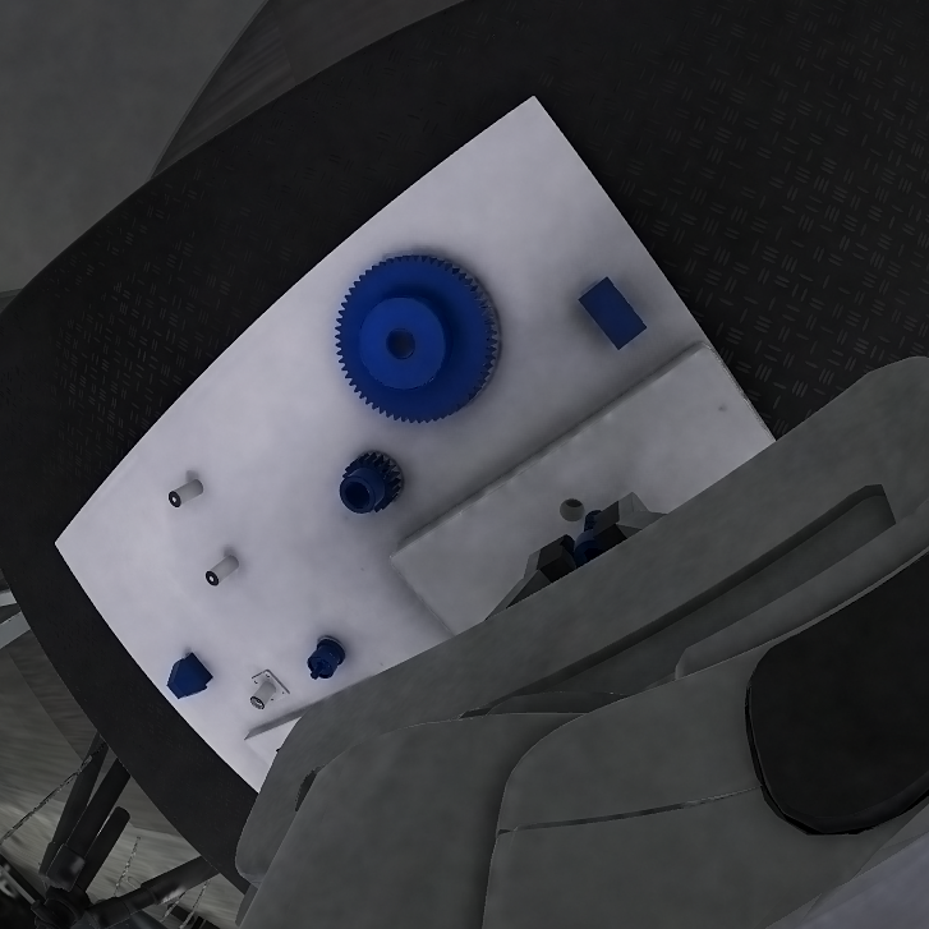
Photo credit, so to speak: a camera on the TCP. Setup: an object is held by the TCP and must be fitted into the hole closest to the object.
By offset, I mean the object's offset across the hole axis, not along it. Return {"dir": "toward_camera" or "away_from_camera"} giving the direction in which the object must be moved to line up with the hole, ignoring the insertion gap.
{"dir": "away_from_camera"}

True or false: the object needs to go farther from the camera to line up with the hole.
True

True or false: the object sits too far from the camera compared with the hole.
False

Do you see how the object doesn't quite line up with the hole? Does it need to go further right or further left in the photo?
It needs to go further left.

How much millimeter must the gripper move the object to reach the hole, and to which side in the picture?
9.2 mm to the left
